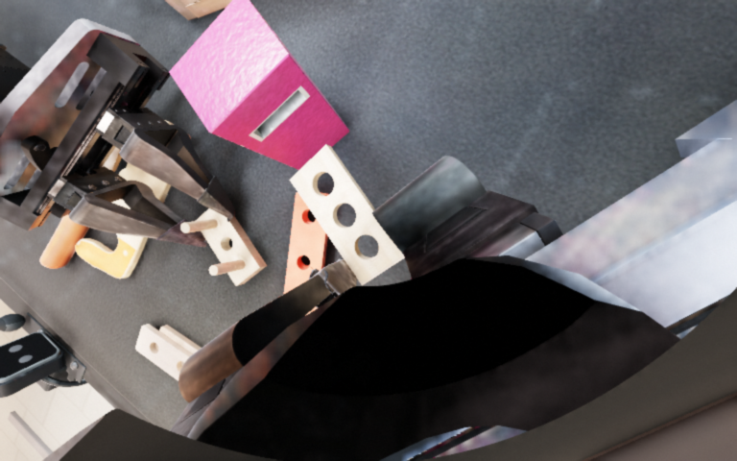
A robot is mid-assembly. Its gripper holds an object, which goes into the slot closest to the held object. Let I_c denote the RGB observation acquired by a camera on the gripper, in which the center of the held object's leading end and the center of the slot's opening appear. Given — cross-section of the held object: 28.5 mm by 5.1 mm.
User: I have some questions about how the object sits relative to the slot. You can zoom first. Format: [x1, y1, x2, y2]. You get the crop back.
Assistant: [240, 30, 510, 300]
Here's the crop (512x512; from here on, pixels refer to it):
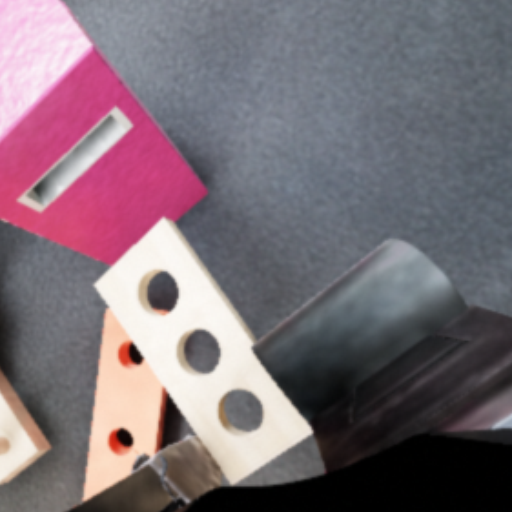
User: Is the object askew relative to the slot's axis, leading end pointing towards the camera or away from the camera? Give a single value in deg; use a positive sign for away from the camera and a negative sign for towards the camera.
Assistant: -2
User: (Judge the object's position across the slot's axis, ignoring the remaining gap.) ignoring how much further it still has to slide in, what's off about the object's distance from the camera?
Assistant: it's too far
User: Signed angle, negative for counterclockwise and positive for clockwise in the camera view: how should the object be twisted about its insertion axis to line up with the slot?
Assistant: 8°
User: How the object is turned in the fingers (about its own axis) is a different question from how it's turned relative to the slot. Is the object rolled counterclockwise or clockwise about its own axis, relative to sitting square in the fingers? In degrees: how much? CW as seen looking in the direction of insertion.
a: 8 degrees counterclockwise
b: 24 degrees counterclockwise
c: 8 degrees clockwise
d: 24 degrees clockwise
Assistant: a
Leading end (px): [132, 252]
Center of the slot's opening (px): [75, 162]
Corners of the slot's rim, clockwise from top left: [24, 195], [110, 113], [126, 130], [45, 206]
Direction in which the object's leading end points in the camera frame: [-0.57, -0.82, 0.06]
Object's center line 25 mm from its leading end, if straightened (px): [182, 323]
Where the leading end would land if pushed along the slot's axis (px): [75, 172]
